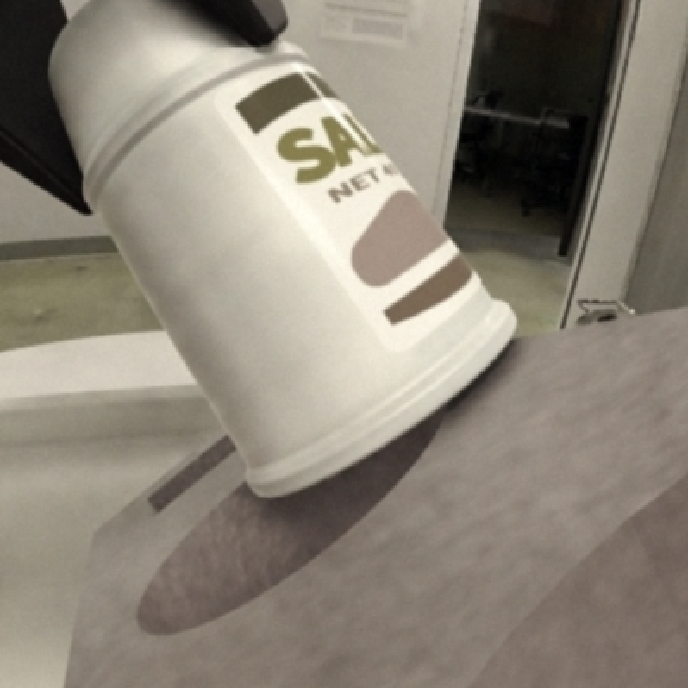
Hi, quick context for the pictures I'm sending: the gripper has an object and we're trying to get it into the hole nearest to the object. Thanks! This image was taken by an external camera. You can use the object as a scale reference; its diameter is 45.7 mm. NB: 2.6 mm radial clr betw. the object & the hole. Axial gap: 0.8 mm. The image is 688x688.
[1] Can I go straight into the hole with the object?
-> Not yet. Shift the object 1.92 cm to the left and 0.86 cm toward the viewer. Then push it straight in.
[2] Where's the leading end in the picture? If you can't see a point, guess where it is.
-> (382,400)
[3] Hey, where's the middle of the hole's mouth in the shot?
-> (282,497)
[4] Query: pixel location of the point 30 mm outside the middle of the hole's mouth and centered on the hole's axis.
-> (146,313)
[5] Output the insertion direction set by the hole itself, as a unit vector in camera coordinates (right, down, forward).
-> [0.56, 0.79, 0.26]
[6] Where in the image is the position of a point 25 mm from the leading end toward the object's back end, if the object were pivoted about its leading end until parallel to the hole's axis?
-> (283,258)
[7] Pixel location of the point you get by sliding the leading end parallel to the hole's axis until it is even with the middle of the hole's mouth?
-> (385,404)
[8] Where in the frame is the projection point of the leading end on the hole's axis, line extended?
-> (279,493)
